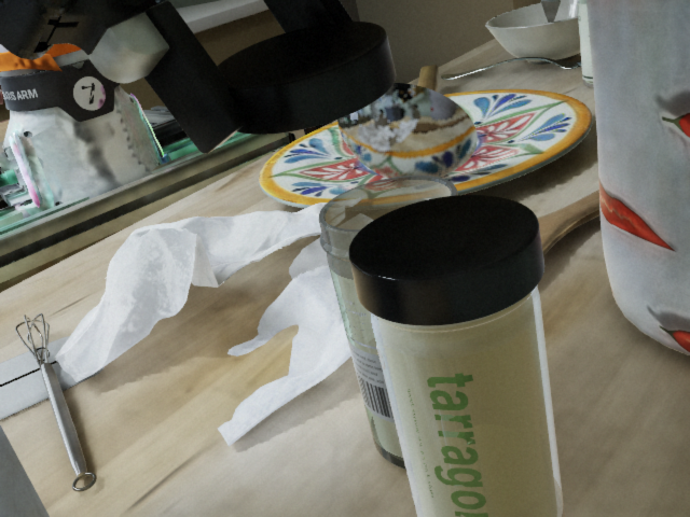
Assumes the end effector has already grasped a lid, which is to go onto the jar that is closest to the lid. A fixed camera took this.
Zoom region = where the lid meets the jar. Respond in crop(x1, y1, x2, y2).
crop(120, 0, 550, 430)
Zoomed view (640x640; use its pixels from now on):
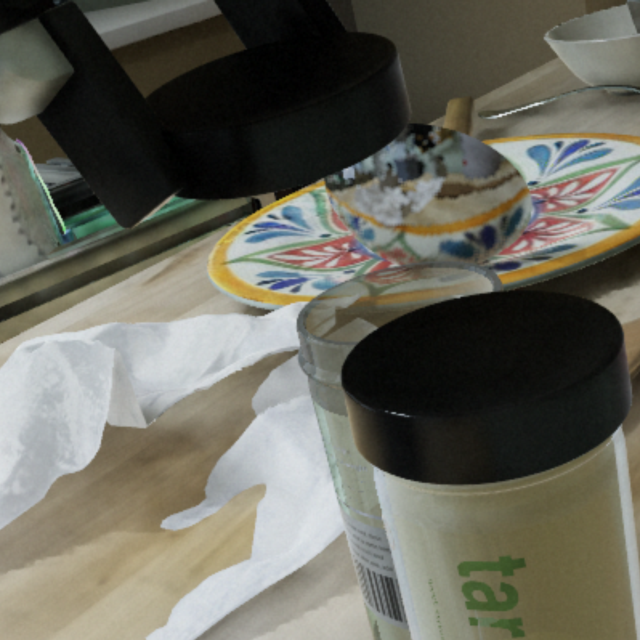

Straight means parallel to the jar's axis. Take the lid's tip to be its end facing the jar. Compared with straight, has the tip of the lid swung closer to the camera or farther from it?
farther

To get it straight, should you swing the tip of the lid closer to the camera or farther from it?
closer

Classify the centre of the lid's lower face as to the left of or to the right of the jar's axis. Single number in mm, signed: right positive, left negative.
-16.5

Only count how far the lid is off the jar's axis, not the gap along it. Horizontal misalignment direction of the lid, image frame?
left

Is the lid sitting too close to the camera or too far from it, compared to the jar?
Too close

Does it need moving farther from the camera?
Yes.

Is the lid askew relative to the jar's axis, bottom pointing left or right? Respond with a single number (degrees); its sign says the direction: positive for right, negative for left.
1
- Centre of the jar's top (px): (397, 299)
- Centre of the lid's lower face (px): (280, 141)
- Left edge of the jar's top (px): (294, 323)
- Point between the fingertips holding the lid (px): (258, 154)
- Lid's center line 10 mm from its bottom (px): (267, 92)
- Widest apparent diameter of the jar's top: 209 px
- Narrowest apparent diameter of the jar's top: 74 px
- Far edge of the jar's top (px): (386, 266)
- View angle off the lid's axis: 72 degrees
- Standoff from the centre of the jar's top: 42.4 mm
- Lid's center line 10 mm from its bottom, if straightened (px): (268, 90)
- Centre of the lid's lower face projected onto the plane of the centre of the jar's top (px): (328, 336)
